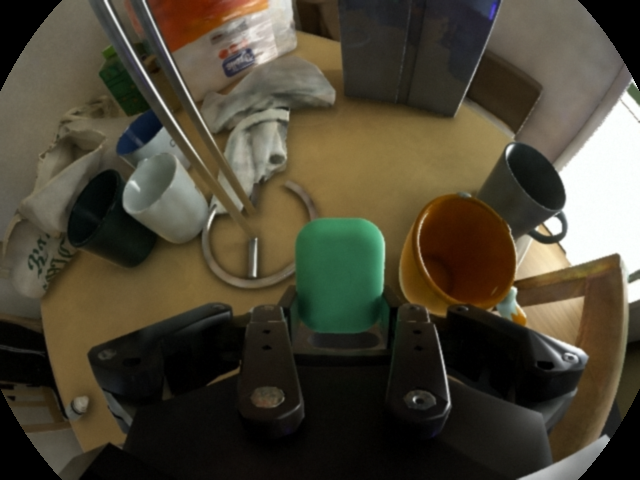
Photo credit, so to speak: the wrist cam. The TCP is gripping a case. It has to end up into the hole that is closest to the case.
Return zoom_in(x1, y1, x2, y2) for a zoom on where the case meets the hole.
zoom_in(210, 140, 540, 470)
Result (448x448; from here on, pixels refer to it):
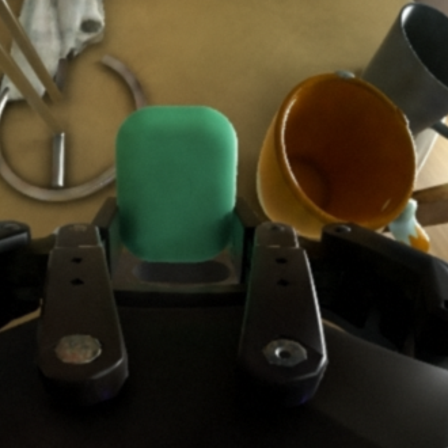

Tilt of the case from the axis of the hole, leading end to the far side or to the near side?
Far side

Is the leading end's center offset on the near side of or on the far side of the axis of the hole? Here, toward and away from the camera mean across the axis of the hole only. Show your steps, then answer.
Leading end at [174, 258], hole at [181, 271]
Gap along the axis ≈ 18.8 mm
Pushed straight in, it lands at [173, 297]
Its miss has a component of 26.8 px to the near side
Scale that way ≈ 1.04 px/mm
Offset = 26.8 / 1.04 = 25.8 mm
So: Near side
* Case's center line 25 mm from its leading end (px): [175, 200]
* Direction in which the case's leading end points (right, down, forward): [0.01, 0.99, 0.11]
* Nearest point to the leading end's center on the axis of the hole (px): [183, 236]
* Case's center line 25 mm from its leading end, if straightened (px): [176, 199]
